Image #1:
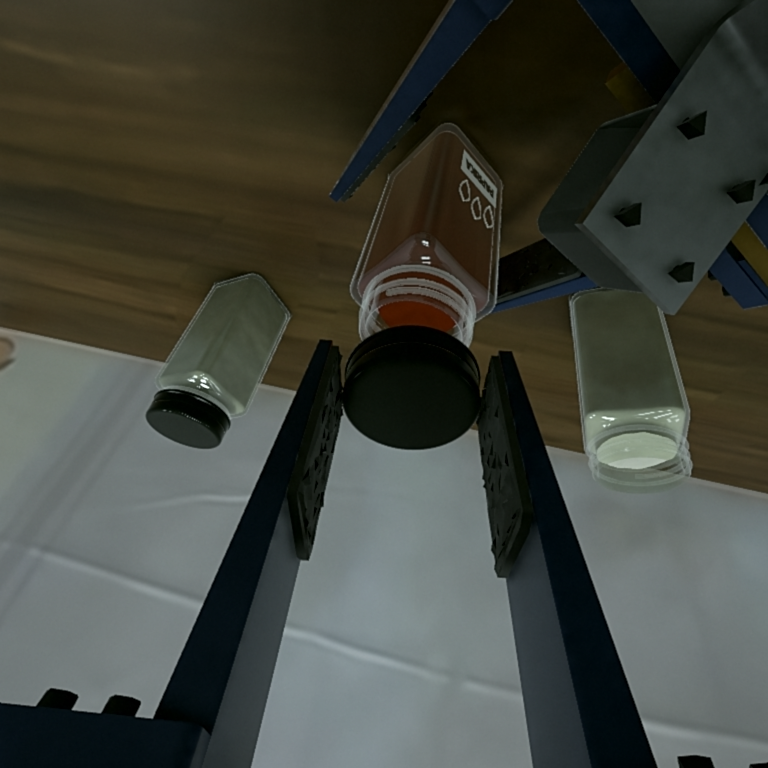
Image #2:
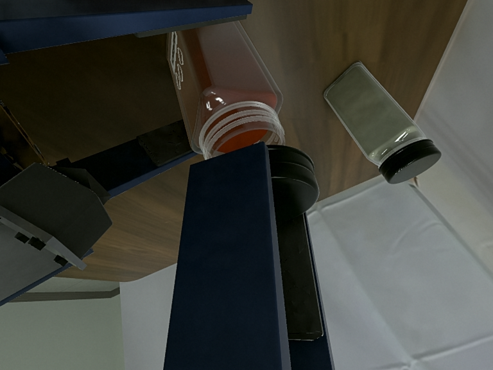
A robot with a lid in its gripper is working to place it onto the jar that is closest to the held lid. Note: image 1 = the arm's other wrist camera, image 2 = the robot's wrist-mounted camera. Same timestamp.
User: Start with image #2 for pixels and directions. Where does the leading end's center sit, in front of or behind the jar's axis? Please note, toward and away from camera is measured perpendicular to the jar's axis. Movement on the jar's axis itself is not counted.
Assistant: In front
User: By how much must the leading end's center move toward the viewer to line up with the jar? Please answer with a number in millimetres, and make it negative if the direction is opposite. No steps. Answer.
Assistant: -2.5
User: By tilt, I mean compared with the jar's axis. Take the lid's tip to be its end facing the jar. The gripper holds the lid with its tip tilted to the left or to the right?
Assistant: The tip is tilted to the right.
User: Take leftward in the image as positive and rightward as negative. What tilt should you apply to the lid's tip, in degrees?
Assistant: 11°
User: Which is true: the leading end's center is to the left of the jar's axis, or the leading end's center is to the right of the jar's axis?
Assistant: Right
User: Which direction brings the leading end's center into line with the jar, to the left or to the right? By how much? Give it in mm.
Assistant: Left, 2.0 mm
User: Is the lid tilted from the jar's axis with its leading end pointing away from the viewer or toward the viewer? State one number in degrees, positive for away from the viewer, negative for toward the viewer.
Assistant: 4
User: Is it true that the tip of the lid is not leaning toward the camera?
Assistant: Yes
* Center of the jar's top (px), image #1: (412, 339)
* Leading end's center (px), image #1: (411, 379)
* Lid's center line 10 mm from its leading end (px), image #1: (410, 402)
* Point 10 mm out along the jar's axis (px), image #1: (407, 362)
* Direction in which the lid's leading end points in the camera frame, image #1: [0.08, -0.68, 0.72]
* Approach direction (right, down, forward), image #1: [0.19, -0.79, 0.58]
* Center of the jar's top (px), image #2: (248, 156)
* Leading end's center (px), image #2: (262, 178)
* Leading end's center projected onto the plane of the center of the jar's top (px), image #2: (251, 151)
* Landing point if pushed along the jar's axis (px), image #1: (418, 345)
